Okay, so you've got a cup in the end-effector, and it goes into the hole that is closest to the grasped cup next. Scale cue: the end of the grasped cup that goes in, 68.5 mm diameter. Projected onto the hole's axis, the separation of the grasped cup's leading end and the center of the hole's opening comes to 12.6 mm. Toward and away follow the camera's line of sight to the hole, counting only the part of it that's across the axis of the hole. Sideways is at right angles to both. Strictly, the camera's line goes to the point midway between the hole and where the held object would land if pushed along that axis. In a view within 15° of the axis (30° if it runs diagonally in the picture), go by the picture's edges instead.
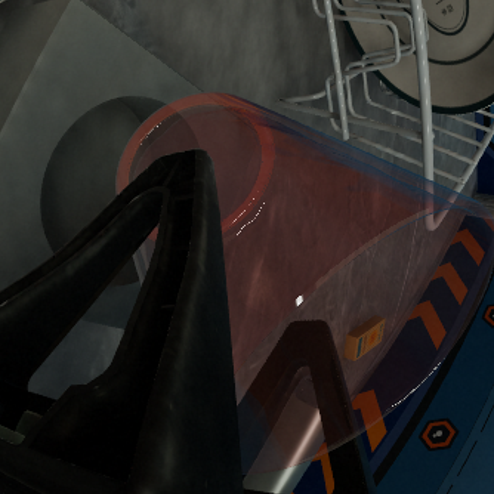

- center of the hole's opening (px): (131, 194)
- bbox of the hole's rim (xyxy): [40, 95, 204, 286]
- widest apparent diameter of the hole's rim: 195 px
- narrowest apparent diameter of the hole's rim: 158 px
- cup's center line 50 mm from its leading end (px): (271, 254)
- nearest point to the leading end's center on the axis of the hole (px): (153, 202)
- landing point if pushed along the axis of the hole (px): (175, 166)
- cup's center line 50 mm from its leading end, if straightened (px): (317, 201)
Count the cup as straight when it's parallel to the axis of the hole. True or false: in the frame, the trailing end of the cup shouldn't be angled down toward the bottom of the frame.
True
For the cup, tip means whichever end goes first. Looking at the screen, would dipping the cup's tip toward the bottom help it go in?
Yes
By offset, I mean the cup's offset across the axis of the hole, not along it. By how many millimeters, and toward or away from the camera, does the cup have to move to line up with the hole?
15.4 mm toward the camera.
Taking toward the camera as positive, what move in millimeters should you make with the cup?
15.4 mm
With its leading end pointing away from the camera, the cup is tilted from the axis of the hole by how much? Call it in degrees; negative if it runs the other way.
+11
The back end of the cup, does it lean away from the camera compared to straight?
No
